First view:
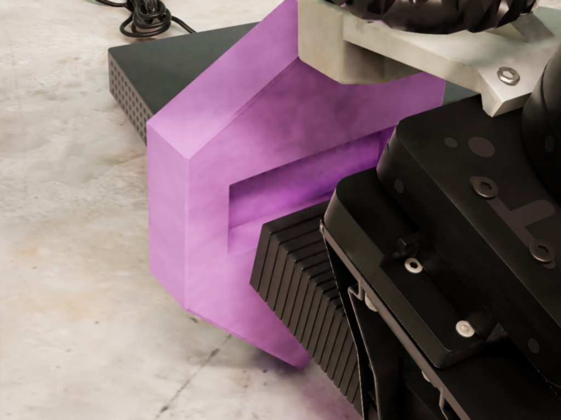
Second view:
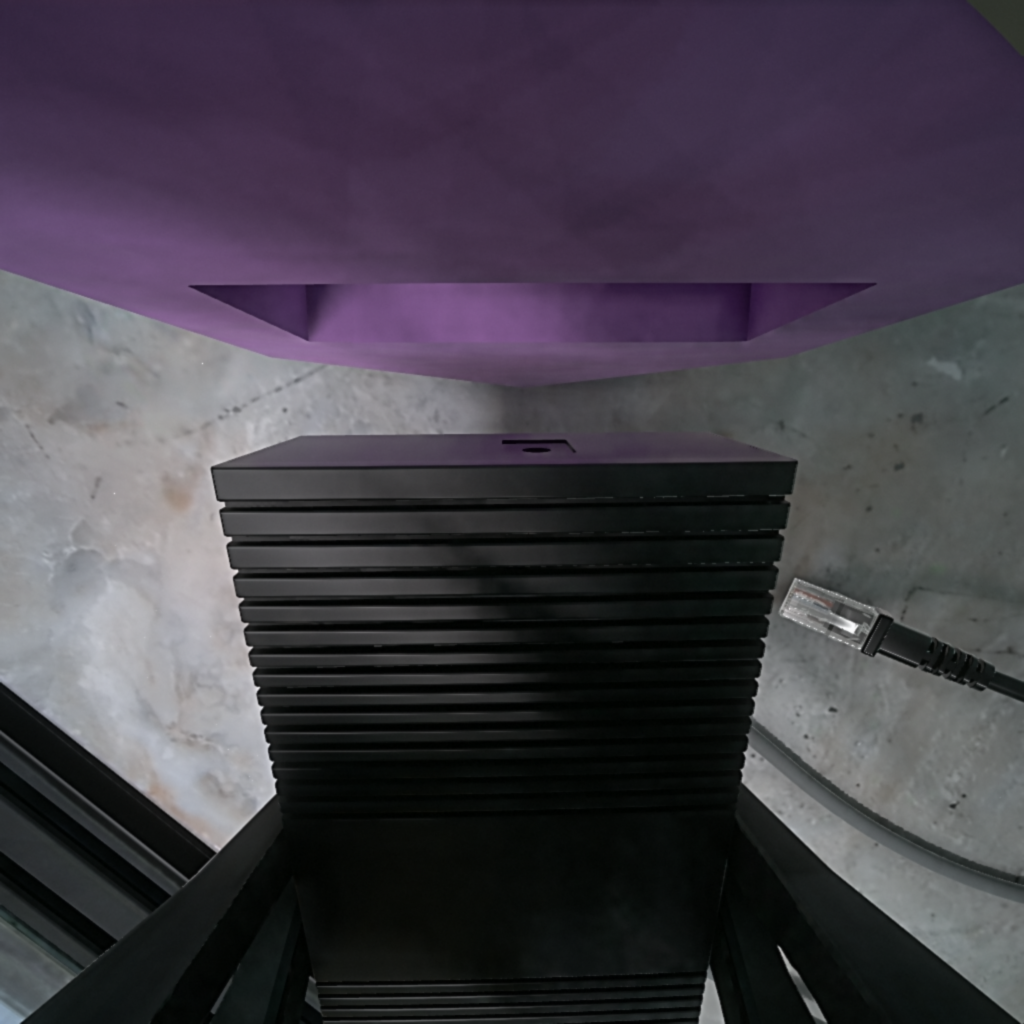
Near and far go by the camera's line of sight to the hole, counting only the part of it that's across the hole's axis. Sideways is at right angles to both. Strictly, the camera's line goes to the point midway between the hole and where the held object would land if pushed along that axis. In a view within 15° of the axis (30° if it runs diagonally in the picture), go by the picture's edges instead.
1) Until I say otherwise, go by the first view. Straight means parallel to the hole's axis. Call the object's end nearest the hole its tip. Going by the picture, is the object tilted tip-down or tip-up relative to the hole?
tip-up
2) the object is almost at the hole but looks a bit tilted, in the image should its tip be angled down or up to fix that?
its tip should be angled down.
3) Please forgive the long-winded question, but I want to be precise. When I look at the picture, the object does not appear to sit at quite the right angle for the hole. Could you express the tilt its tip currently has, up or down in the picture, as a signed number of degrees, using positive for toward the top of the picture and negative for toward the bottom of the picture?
+5°
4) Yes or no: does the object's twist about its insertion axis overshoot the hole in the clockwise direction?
Yes
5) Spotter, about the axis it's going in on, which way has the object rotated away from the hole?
Clockwise
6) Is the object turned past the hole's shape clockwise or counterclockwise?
clockwise
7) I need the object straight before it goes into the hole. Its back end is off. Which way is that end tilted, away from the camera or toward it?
Away from the camera.
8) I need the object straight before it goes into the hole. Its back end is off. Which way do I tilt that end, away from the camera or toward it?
Toward the camera.
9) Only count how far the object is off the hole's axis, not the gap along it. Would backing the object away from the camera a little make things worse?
No
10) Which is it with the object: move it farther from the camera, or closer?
Move it farther from the camera, 0.6 mm.
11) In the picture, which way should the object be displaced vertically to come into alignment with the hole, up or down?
Up
